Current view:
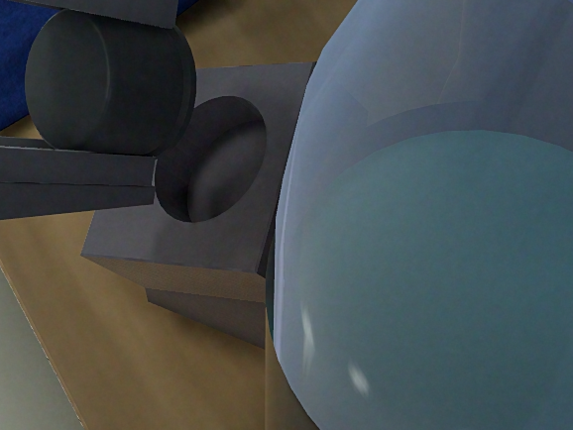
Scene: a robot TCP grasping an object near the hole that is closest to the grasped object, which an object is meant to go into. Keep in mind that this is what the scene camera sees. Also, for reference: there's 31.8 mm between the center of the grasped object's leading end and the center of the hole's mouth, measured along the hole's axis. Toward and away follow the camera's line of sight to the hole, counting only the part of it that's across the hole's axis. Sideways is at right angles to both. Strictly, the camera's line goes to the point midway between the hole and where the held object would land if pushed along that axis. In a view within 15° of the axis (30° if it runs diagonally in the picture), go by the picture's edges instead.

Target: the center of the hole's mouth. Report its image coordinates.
x=208, y=158

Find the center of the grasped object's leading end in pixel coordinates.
x=144, y=88

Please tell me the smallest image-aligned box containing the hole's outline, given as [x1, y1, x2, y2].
[154, 96, 266, 222]

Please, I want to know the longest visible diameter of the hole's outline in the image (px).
139

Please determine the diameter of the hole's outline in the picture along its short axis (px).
96

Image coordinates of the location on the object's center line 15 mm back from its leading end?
x=99, y=83

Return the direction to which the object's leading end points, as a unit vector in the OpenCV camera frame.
[0.66, -0.03, 0.75]

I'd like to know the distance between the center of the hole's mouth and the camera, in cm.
28.3 cm

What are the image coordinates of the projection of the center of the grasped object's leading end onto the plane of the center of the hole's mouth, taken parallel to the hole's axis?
x=216, y=141

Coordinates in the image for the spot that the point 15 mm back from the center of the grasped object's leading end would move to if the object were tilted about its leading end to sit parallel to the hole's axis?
x=105, y=59

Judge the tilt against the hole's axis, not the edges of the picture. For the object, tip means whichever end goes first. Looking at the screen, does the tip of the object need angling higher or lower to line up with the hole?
Lower
